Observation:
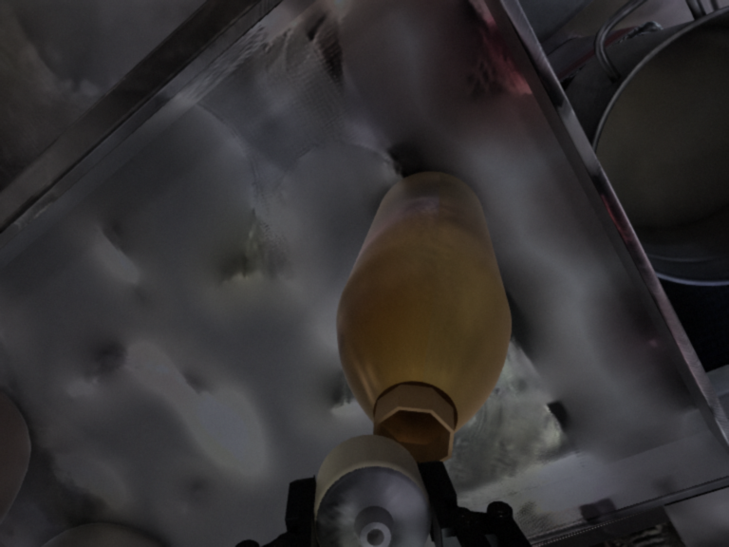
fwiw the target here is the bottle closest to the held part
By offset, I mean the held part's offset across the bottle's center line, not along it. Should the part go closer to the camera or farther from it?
Closer
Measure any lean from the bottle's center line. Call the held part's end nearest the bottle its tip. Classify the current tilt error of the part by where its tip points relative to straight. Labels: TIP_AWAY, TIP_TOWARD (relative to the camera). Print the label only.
TIP_AWAY
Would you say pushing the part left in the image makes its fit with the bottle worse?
Yes
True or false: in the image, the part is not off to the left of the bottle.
False
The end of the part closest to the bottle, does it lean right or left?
It leans left.
